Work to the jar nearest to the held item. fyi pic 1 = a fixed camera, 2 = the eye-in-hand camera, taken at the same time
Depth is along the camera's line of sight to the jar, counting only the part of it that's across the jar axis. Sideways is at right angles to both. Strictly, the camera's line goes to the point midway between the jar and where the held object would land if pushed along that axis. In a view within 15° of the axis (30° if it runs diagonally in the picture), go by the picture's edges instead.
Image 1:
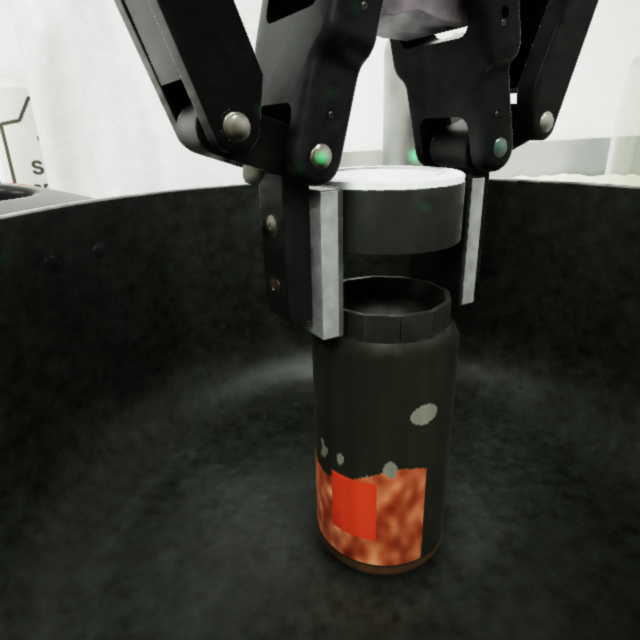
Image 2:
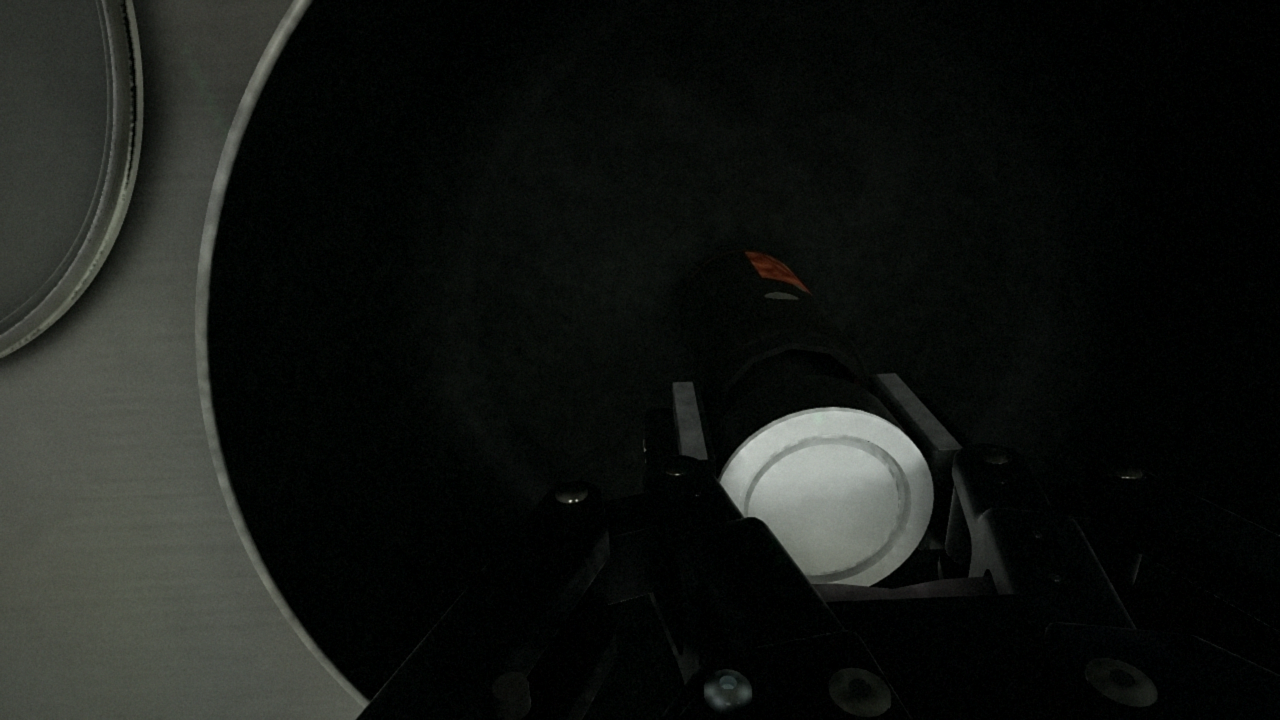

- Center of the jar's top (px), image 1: (385, 293)
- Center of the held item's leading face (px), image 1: (381, 237)
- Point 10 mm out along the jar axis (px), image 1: (386, 258)
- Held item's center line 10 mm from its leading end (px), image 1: (382, 199)
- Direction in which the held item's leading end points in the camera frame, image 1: [0.02, 0.93, 0.37]
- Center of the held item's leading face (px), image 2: (802, 465)
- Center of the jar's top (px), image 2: (793, 416)
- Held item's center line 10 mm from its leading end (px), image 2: (814, 491)
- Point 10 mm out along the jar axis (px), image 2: (804, 437)
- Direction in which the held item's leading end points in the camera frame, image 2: [-0.02, -0.36, 0.93]
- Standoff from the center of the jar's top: 15 mm
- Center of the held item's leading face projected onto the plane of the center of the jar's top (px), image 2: (787, 432)
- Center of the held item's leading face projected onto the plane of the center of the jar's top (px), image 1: (380, 289)
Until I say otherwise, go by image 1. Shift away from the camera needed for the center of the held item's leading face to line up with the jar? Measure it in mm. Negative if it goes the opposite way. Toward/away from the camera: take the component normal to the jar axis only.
-4
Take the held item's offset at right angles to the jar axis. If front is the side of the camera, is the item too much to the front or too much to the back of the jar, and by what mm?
Too much to the back, 4 mm.
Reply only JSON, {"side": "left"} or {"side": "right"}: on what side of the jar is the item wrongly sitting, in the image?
{"side": "left"}
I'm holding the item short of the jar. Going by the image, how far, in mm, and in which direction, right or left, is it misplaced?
1 mm, left
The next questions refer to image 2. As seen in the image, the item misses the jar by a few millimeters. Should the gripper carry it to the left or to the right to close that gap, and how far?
To the right, 3 mm
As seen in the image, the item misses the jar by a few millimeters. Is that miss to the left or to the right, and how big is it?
To the left, 3 mm
